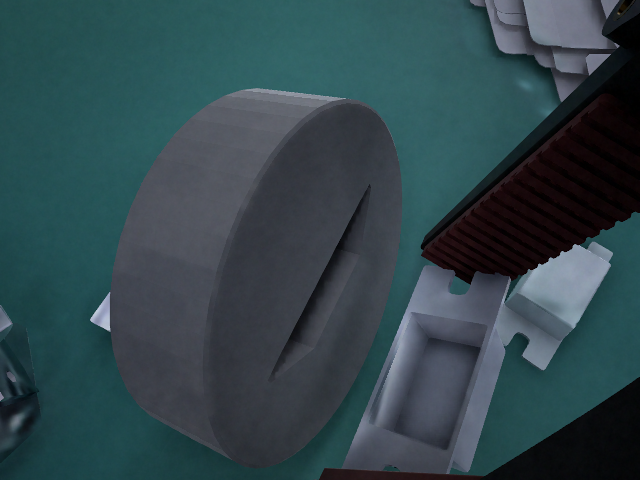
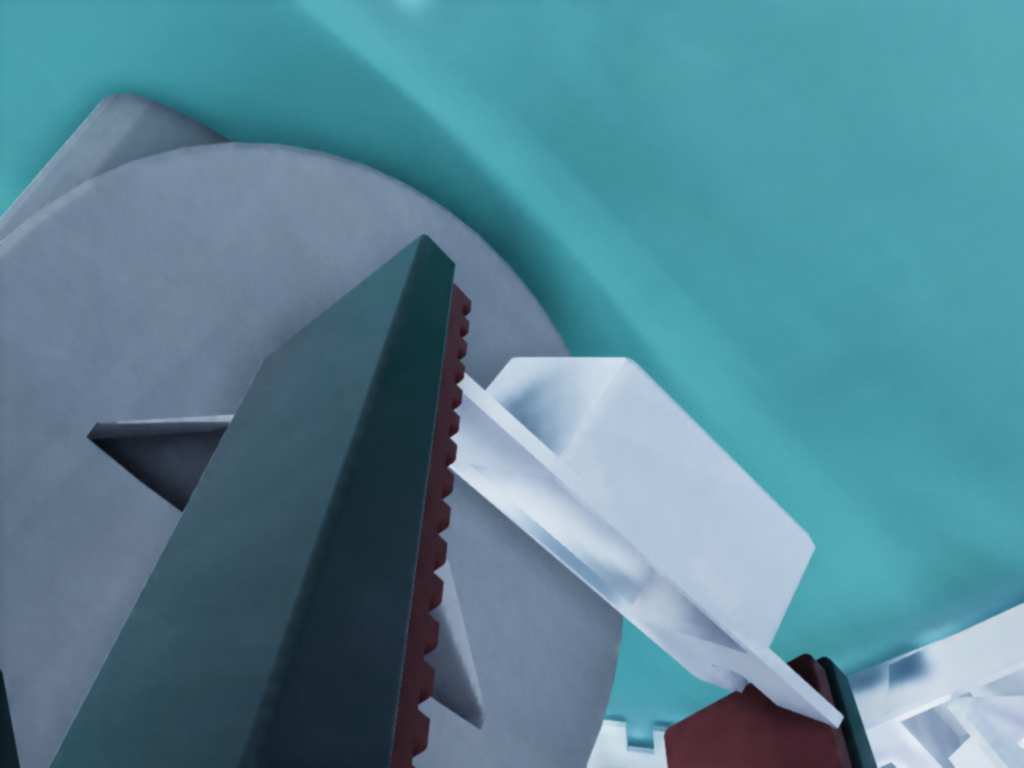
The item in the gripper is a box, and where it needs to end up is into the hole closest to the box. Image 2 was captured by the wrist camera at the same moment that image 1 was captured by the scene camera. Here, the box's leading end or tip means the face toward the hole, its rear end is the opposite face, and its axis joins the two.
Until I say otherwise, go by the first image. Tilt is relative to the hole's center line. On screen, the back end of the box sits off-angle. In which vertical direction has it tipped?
Up

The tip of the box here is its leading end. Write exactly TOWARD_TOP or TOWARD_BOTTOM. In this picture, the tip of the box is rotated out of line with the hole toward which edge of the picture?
TOWARD_BOTTOM

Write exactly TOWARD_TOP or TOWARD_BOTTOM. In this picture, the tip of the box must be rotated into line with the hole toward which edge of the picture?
TOWARD_TOP

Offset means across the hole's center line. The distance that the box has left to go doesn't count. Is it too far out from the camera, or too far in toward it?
Too far out from the camera, 9.1 mm.

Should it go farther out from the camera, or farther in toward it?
Farther in toward the camera, 9.1 mm.

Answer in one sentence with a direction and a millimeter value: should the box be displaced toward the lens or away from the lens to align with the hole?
It should be displaced 9.1 mm toward the lens.

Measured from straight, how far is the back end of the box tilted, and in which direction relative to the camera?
11°, toward the camera

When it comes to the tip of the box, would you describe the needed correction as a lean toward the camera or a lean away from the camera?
Toward

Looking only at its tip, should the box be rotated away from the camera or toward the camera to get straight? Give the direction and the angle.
Toward the camera, 11°

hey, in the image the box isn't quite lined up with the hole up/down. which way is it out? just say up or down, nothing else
down
